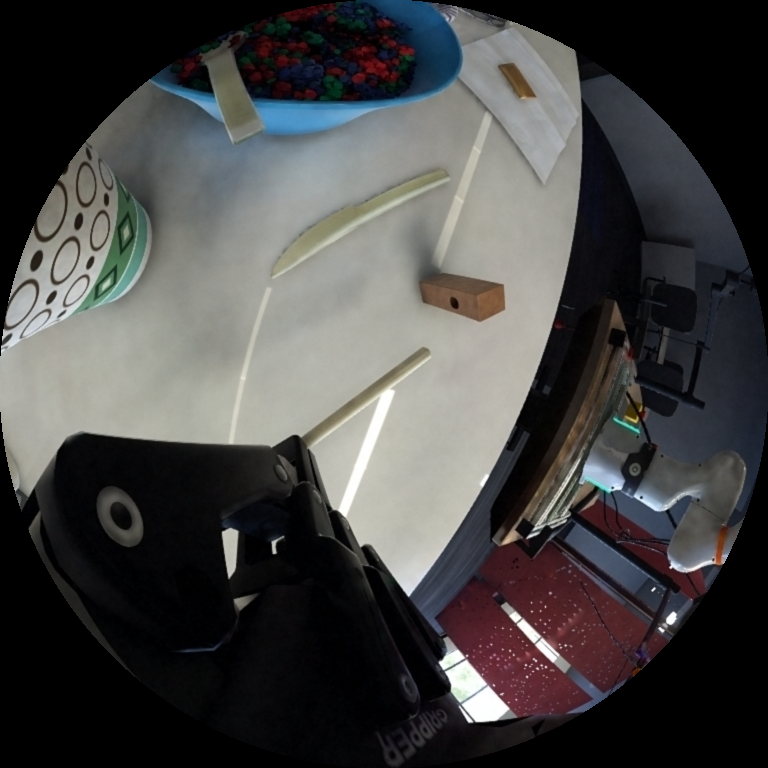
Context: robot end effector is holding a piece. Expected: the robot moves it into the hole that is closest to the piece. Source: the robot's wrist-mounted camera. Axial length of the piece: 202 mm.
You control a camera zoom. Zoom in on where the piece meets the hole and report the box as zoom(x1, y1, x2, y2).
zoom(370, 280, 510, 420)
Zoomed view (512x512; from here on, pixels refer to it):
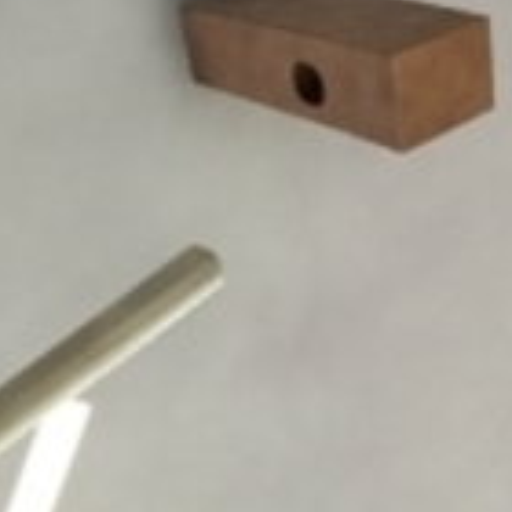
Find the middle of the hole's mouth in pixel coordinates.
(308, 84)
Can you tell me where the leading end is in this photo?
(209, 262)
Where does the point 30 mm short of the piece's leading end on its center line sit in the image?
(52, 381)
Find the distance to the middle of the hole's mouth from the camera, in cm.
16.0 cm
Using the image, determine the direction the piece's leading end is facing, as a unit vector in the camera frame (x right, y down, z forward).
[0.75, -0.57, 0.32]
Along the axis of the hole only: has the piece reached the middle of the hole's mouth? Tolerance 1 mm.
no
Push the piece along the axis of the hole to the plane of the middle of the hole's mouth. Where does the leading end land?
(367, 180)
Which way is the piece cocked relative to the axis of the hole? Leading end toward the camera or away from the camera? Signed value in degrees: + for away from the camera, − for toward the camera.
4
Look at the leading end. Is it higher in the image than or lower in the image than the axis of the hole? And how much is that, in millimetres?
lower, 18 mm
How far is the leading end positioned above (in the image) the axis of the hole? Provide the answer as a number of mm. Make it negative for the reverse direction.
-18
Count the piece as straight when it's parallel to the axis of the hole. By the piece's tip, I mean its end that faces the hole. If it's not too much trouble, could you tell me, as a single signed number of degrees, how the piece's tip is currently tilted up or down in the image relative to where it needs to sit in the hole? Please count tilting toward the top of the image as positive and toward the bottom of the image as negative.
+8°
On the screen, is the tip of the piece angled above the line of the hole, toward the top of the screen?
Yes
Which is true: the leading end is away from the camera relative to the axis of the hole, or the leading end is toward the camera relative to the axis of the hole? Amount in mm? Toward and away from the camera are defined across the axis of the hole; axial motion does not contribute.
toward, 3 mm
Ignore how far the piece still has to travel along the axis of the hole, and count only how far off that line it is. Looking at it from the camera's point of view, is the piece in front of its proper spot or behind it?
front
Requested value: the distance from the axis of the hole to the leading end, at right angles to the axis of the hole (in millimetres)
18 mm
